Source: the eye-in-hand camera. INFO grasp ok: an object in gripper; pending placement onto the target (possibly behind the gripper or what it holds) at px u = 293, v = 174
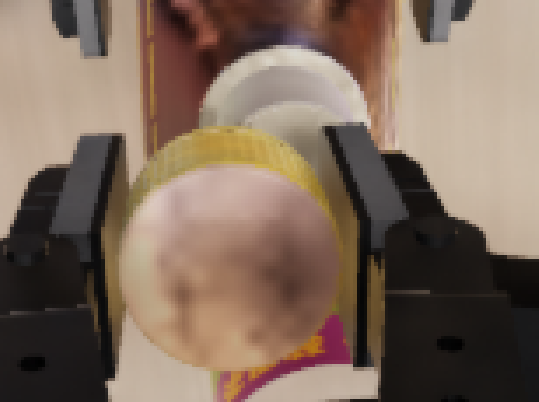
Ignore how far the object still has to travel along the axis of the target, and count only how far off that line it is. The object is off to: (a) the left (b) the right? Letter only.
a

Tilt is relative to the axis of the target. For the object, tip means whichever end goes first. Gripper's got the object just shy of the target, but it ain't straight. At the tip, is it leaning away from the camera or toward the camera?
Away

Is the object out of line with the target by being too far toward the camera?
No

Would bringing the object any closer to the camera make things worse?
No
